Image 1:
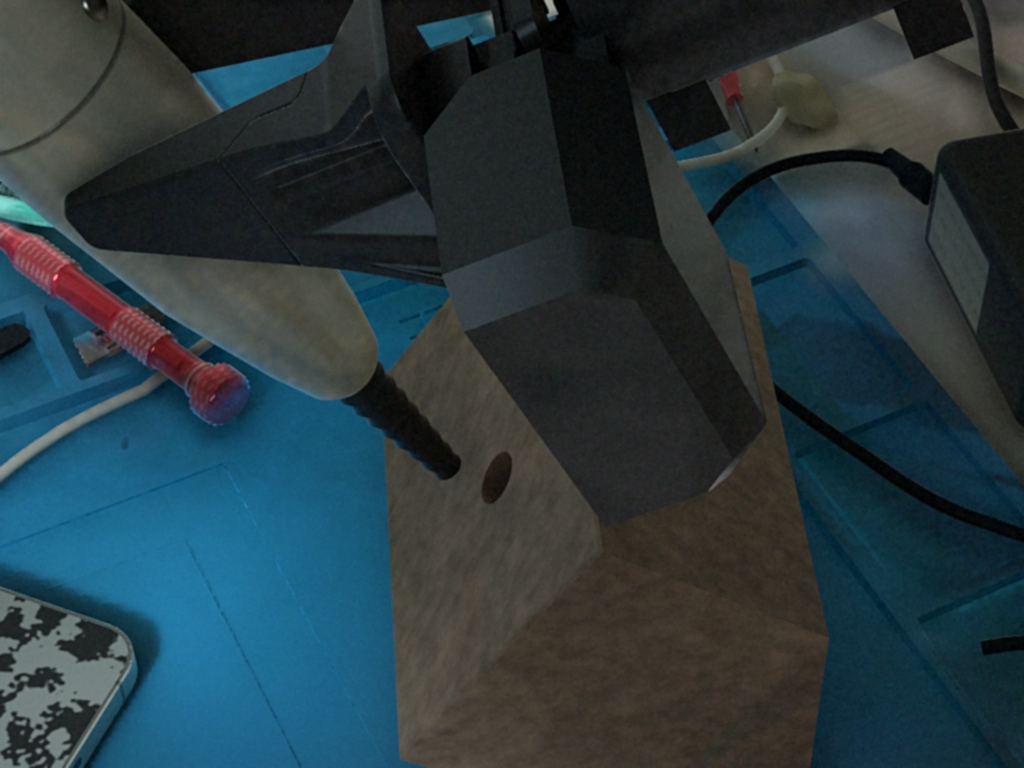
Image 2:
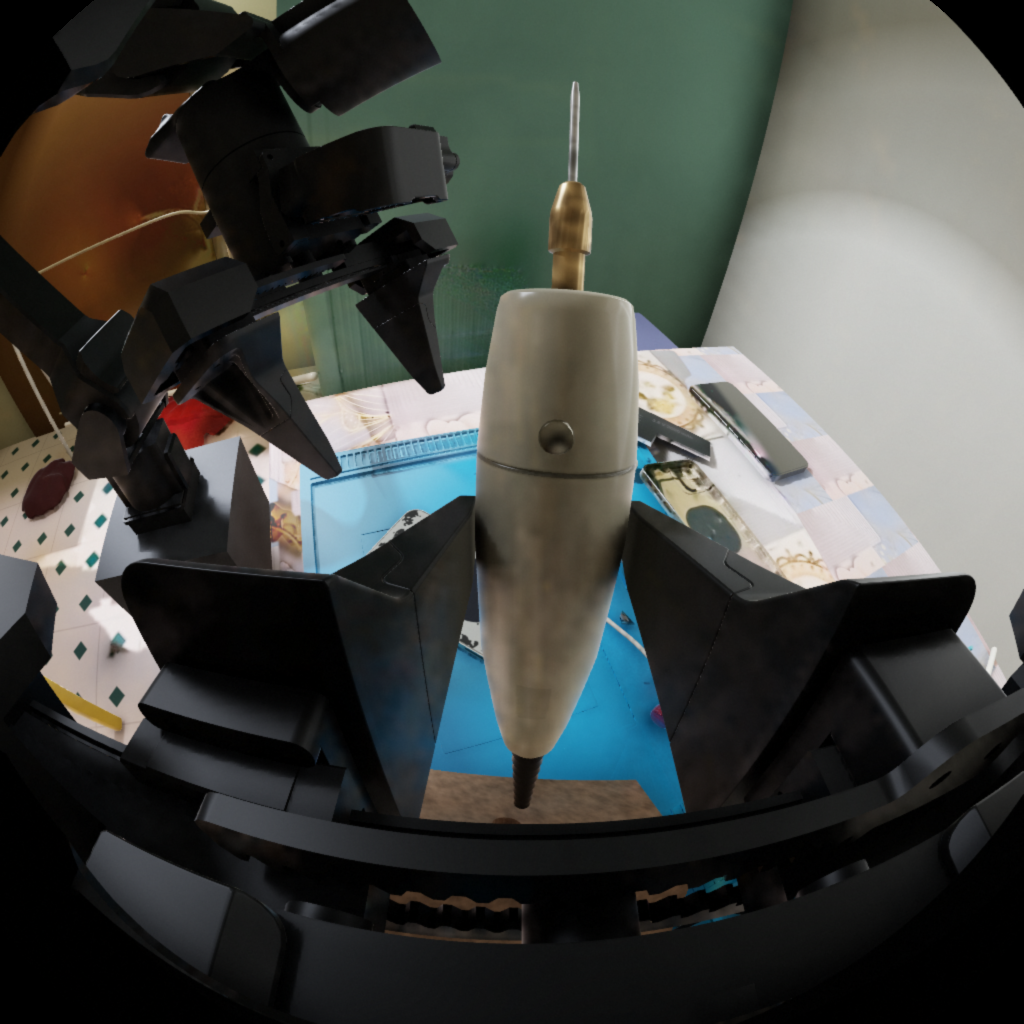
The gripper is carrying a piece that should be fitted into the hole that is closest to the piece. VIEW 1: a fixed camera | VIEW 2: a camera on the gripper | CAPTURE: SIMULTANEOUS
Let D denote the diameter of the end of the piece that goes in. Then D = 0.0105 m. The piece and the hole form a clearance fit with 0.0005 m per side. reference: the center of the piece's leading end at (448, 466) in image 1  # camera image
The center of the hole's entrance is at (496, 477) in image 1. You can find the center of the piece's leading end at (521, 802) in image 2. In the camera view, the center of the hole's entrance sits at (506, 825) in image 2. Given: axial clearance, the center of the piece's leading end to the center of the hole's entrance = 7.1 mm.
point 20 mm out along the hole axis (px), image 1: (413, 445)
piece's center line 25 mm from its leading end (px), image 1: (383, 404)
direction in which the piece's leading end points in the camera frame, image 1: [0.49, 0.52, 0.70]
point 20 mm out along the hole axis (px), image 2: (513, 781)
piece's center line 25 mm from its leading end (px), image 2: (526, 765)
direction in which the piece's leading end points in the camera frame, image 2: [-0.05, 0.93, 0.37]
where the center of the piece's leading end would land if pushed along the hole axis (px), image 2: (519, 816)
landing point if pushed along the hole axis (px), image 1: (477, 478)

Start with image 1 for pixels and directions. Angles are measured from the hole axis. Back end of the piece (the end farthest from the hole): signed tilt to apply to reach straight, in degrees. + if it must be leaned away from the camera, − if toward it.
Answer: 22°

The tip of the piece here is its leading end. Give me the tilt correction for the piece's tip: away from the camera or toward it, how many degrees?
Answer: Toward the camera, 22°

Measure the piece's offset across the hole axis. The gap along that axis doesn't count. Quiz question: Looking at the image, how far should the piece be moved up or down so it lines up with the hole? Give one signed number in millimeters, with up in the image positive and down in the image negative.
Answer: +1.5 mm

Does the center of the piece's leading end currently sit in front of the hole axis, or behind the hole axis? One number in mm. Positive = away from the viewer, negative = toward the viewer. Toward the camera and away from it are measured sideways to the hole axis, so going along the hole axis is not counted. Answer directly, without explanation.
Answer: +8.6

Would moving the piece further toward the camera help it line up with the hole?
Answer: Yes

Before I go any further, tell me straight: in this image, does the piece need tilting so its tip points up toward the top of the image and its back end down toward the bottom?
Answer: Yes

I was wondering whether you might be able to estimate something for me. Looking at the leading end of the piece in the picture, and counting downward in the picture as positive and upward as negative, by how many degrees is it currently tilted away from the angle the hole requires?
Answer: +16°

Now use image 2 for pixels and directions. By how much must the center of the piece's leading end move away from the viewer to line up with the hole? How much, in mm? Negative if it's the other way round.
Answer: -7.5
